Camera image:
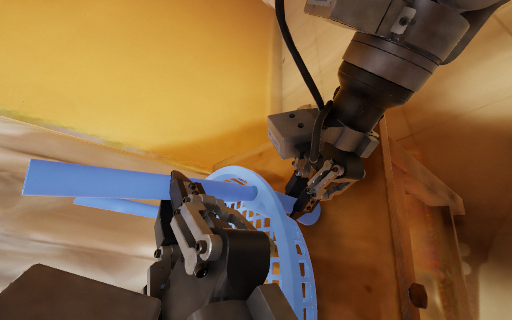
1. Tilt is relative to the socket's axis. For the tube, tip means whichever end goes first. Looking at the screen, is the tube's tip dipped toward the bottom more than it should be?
No
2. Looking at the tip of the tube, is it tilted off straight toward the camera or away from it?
Away
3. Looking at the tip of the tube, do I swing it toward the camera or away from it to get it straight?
Toward
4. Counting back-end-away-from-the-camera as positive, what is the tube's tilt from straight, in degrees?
-12.9 degrees
